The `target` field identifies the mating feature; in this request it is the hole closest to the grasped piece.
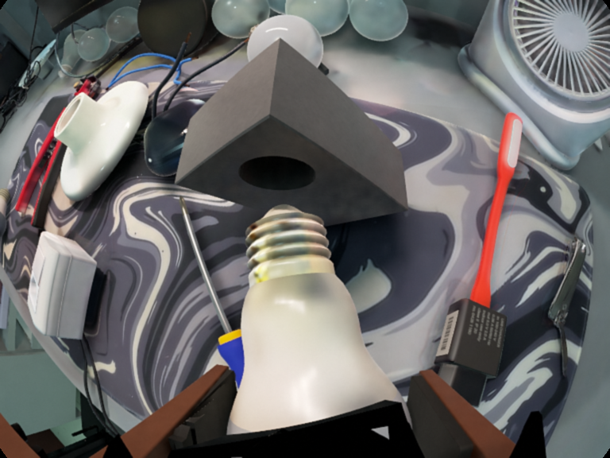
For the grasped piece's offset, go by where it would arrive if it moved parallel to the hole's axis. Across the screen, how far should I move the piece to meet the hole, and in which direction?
2.3 mm to the left
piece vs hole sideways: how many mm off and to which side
2.3 mm, right
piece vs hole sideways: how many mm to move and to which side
2.3 mm, left
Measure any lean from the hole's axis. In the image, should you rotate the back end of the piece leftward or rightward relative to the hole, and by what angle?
Leftward, 10°
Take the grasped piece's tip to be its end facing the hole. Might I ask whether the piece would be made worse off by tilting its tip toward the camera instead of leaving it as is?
No
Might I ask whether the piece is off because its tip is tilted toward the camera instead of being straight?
No
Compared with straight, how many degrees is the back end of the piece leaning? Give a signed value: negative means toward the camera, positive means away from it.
-9°
